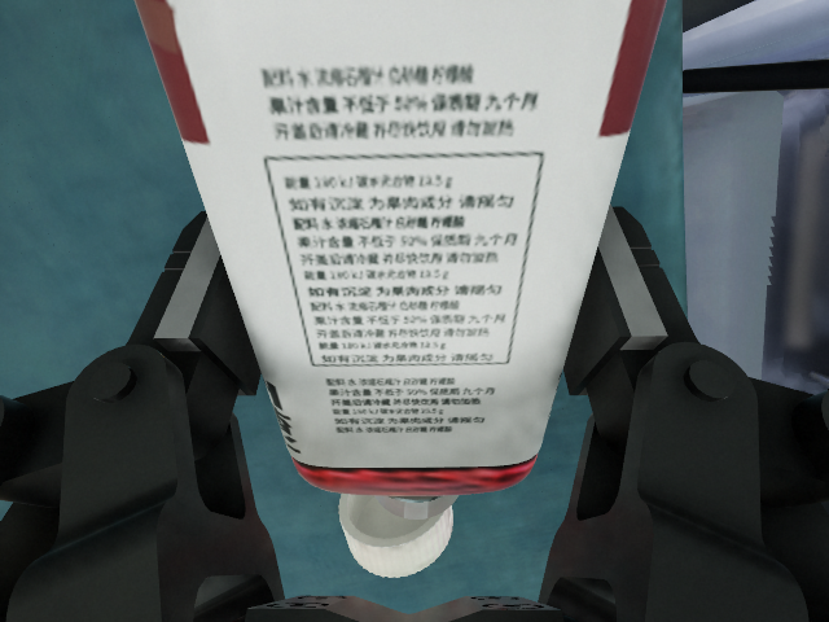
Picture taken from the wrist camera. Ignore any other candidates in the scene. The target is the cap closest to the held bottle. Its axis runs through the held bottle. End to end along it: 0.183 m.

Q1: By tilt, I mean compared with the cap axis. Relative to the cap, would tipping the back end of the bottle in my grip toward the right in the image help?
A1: No

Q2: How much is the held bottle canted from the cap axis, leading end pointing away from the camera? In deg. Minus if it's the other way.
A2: 13.7
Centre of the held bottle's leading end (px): (416, 471)
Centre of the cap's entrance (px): (393, 494)
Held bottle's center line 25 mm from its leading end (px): (415, 425)
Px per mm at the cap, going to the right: 2.8
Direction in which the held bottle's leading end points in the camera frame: [0.02, 0.82, 0.57]
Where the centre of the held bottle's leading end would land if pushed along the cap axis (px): (420, 490)
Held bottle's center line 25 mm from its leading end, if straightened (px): (405, 413)
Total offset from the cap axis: 9.7 mm
